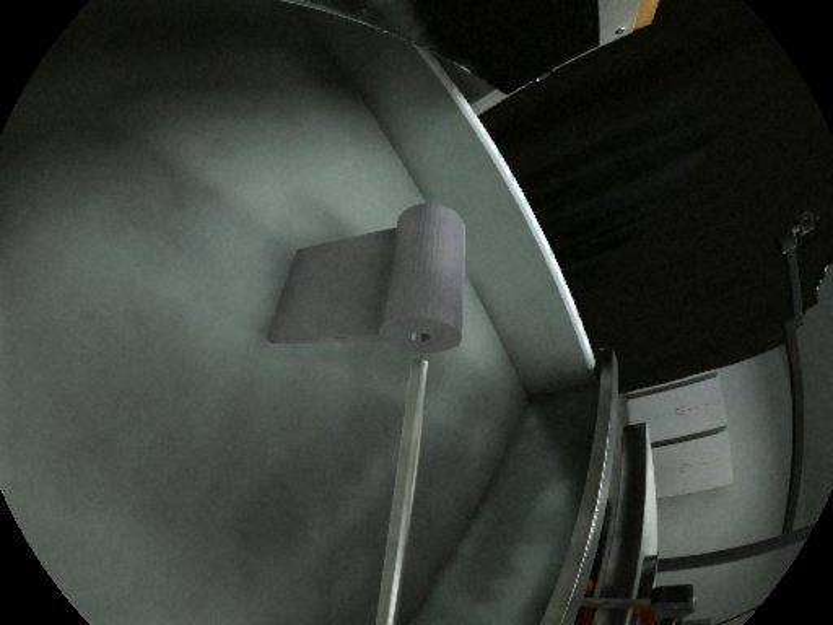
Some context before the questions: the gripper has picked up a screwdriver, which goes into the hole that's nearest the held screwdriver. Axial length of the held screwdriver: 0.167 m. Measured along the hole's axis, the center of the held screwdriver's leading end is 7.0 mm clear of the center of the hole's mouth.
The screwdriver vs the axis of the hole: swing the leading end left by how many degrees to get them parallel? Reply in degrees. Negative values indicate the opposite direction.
1

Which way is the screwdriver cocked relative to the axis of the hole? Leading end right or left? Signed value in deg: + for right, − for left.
1
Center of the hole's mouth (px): (420, 337)
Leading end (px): (421, 360)
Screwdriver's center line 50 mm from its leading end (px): (395, 564)
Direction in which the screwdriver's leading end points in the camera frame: [0.12, -0.87, 0.48]
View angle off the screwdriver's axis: 70°
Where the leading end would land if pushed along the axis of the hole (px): (423, 334)
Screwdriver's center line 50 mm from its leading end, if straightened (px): (400, 565)
